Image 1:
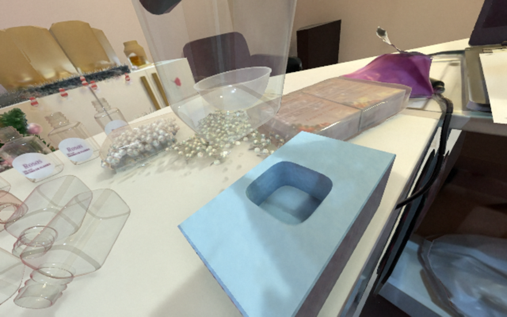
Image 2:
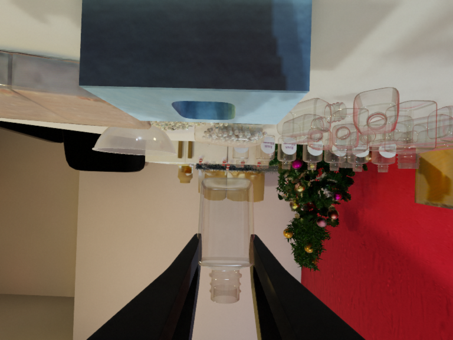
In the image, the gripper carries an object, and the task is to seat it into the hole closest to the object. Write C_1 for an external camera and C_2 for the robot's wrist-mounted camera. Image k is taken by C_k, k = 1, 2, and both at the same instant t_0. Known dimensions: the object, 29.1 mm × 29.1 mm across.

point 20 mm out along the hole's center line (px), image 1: [283, 149]

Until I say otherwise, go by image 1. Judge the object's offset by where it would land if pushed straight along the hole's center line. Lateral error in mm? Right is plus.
-17 mm
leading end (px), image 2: [226, 182]
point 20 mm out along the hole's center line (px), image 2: [204, 149]
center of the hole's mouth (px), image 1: [287, 186]

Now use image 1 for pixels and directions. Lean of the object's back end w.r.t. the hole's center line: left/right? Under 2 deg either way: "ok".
right
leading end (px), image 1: [226, 112]
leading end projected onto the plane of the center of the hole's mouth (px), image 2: [228, 118]

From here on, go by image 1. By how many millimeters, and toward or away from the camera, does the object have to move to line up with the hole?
2 mm toward the camera.

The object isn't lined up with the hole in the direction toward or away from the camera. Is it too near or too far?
Too far
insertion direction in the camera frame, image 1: [0.18, 0.80, 0.57]
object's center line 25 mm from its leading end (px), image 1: [217, 20]
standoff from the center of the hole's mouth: 38 mm
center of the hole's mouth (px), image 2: [205, 111]
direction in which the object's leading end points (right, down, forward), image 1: [-0.03, 0.65, 0.76]

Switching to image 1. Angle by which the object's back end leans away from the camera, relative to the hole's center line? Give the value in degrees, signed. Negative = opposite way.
-15

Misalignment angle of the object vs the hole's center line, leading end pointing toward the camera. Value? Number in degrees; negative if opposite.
-15
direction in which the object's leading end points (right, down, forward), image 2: [0.02, -0.95, 0.32]
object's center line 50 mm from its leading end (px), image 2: [225, 278]
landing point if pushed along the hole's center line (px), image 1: [248, 190]

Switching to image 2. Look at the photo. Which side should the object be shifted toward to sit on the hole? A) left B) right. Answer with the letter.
A

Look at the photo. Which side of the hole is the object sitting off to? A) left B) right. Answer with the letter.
B
